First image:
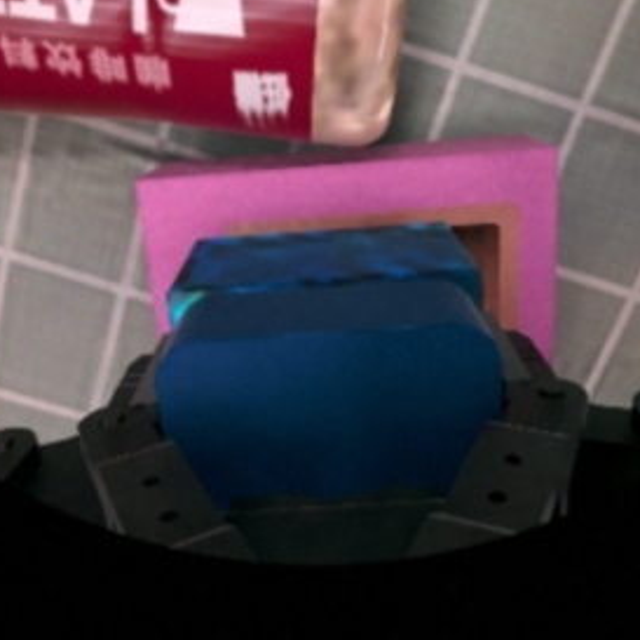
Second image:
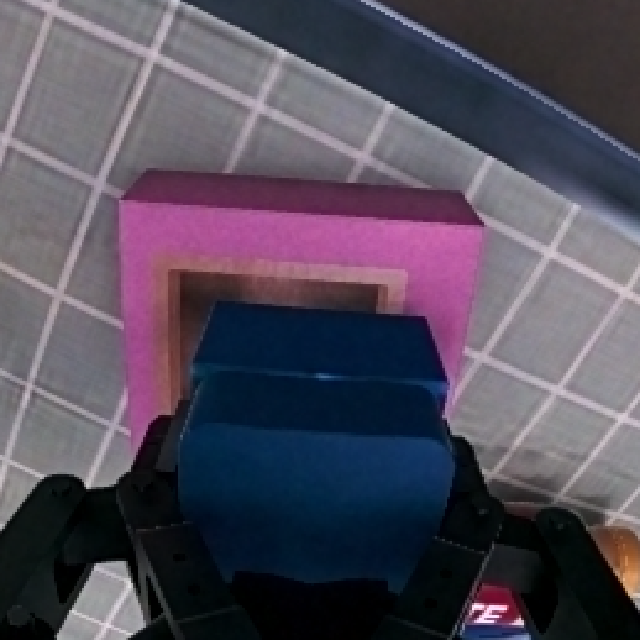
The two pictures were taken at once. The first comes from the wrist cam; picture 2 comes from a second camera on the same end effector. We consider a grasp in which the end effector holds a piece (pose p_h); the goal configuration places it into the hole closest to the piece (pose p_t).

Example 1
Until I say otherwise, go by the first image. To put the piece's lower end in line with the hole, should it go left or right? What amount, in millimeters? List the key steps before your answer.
Leading end at [328, 346], hole at [377, 350]
Gap along the axis ≈ 6.9 mm
Pushed straight in, it lands at [328, 337]
Its miss has a component of 47.8 px left
Scale that way ≈ 3.68 px/mm
Offset = 47.8 / 3.68 = 13.0 mm
So: right, 13.0 mm
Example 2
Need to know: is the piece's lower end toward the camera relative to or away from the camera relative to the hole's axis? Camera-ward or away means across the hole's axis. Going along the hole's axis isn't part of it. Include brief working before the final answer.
The first image: leading end at [328, 346], hole at [377, 350]
The second image: leading end at [312, 400], hole at [272, 372]
Let g be the gap along the axis, d the offset away from the first image's camera, and s the offset to the right in the first image
s ≈ -13.0 mm
In the first image it looks -3.3 mm out along the axis: 0.38 g + 0.92 d + 0.08 s = -3.3
In the second image it looks 7.5 mm out along the axis: 0.54 g - 0.84 d + 0.05 s = 7.5
Solving: g = 6.9 mm, d = -5.3 mm
So: toward
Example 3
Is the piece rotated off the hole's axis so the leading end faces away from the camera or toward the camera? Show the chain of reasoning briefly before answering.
Leading end at [328, 346]
50 mm back along its center line: [333, 450]
If it were straight, that would be at [328, 440]
The difference has a component of 11.1 px away from the camera
At about 4.54 px/mm, that's 11.1 / 4.54 = 2.4 mm
Its rear end leans asin(2.4 / 50) = 3° that way, so its leading end points toward the camera
So: toward
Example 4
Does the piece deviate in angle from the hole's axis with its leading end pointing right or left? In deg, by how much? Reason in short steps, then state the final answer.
Leading end at [328, 346]
50 mm back along its center line: [333, 450]
If it were straight, that would be at [328, 440]
The difference has a component of 3.5 px right
At about 5.07 px/mm, that's 3.5 / 5.07 = 0.7 mm
Its rear end leans asin(0.7 / 50) = 1° that way, so its leading end points left
So: left, 1 degree
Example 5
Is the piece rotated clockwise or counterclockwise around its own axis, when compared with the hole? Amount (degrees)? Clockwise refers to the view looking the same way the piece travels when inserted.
0 degrees
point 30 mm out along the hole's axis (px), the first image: [386, 398]
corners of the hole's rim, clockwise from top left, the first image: [244, 241], [499, 222], [499, 451], [269, 464]
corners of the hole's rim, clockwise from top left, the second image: [167, 268], [389, 284], [364, 458], [171, 443]
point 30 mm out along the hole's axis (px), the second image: [266, 429]
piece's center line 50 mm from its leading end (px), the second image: [310, 505]
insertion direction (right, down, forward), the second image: [0.00, -0.32, 0.95]
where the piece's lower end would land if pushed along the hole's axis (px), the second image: [312, 388]
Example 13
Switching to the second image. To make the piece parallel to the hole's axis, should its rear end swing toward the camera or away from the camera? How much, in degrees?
away, 3 degrees
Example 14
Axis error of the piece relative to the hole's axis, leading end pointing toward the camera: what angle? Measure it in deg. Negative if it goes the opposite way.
-3
